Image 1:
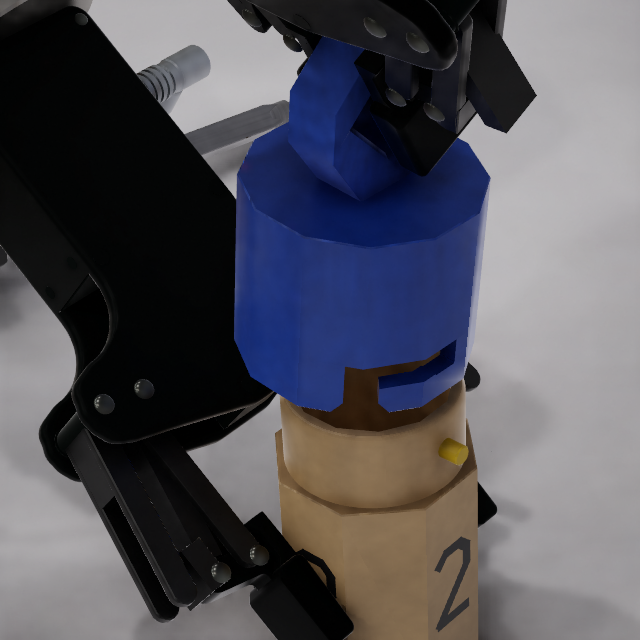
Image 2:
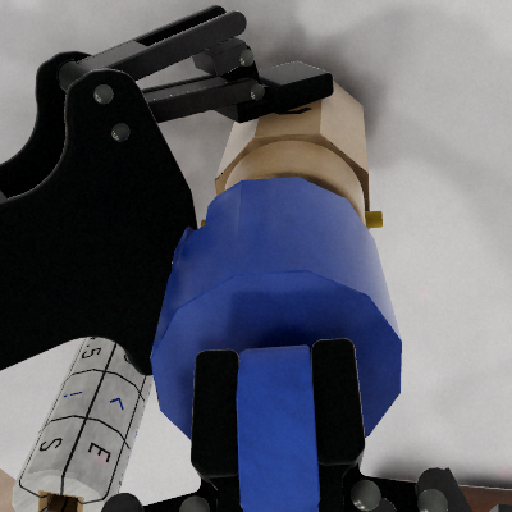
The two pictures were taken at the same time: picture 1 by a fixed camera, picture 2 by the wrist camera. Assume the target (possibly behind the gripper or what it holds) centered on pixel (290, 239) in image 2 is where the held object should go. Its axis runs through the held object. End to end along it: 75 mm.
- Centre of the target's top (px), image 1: x=372, y=381
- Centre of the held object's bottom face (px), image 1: x=354, y=341
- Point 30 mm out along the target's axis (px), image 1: x=367, y=262
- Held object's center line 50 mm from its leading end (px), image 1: x=366, y=135
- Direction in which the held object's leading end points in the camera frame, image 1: [-0.04, 0.80, 0.60]
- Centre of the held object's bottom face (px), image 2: x=276, y=267
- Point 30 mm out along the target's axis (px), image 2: x=283, y=310
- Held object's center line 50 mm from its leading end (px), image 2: x=279, y=409
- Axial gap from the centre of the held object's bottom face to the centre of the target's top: 10.1 mm
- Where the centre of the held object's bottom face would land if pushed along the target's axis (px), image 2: x=279, y=245
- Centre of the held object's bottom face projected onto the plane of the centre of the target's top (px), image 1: x=356, y=380
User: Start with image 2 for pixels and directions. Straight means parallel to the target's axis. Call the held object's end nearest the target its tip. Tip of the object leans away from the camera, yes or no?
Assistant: Yes
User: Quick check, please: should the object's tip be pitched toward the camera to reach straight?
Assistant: Yes
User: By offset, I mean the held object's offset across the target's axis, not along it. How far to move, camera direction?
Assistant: 2.3 mm toward the camera.
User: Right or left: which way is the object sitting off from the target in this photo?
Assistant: left
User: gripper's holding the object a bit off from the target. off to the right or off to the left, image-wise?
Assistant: to the left
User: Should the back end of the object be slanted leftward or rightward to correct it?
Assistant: It should be slanted leftward.
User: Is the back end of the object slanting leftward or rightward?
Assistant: It slants rightward.
